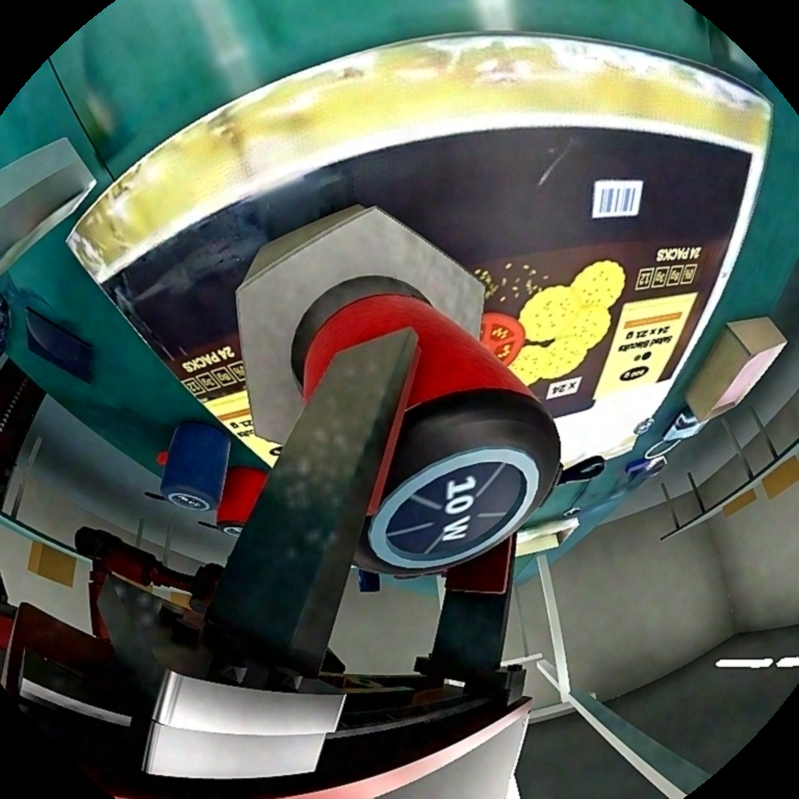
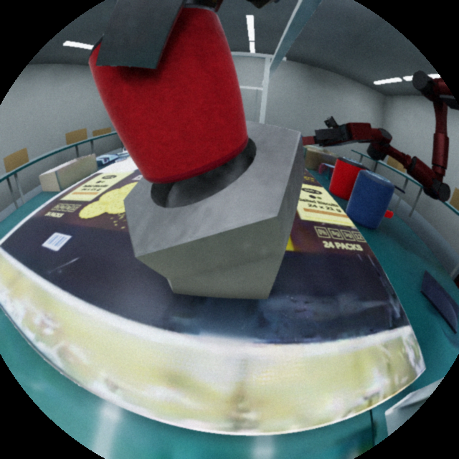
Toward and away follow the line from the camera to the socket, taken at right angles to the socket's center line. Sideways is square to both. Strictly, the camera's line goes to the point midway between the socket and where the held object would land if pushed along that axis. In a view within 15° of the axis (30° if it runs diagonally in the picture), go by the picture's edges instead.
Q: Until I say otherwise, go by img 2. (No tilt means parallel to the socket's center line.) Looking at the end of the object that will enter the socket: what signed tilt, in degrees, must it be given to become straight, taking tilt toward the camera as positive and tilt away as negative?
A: -1.8°
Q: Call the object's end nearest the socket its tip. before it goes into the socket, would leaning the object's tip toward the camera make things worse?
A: yes
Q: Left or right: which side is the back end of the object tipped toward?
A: Right
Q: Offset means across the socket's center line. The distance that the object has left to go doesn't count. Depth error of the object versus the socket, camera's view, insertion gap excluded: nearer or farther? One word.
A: farther
